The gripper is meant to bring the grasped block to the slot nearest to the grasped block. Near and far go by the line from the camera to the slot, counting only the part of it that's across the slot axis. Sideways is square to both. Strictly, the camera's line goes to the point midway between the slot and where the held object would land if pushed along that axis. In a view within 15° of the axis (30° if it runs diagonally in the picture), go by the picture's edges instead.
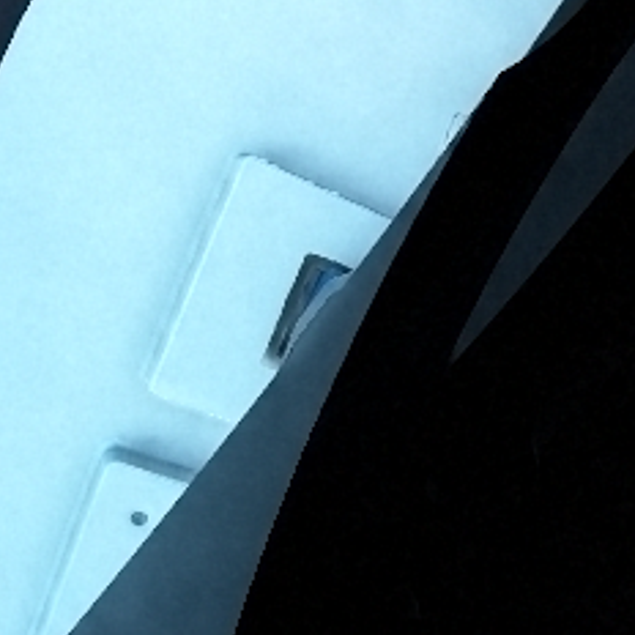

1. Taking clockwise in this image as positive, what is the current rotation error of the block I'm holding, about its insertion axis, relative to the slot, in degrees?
+3°
